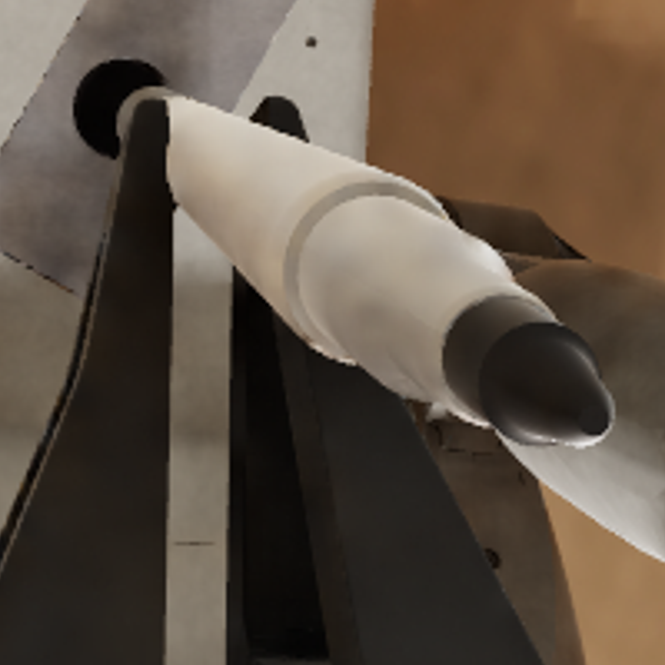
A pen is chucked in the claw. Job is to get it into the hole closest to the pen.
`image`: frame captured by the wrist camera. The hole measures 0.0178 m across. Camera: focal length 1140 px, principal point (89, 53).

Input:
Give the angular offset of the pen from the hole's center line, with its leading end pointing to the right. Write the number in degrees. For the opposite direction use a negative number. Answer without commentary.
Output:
-1

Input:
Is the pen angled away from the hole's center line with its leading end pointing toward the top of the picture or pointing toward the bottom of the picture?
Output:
up

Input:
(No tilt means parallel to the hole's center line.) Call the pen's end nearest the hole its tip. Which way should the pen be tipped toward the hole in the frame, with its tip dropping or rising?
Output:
dropping

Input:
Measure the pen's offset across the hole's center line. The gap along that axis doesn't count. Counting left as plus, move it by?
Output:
3.9 mm

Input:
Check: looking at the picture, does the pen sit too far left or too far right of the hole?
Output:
Too far right

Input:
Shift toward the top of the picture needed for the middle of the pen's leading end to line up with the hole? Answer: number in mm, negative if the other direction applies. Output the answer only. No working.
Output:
2.1

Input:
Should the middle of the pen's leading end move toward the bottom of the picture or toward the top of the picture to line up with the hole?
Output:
up
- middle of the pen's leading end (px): (152, 123)
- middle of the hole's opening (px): (124, 108)
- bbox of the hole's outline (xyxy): [73, 57, 175, 160]
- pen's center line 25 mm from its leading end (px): (172, 136)

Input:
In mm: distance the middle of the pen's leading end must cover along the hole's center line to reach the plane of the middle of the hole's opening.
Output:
Hard to tell from nearly end-on: probably 1 to 21 mm. A side view would settle it.
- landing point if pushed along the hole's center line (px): (146, 120)
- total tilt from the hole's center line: 3°
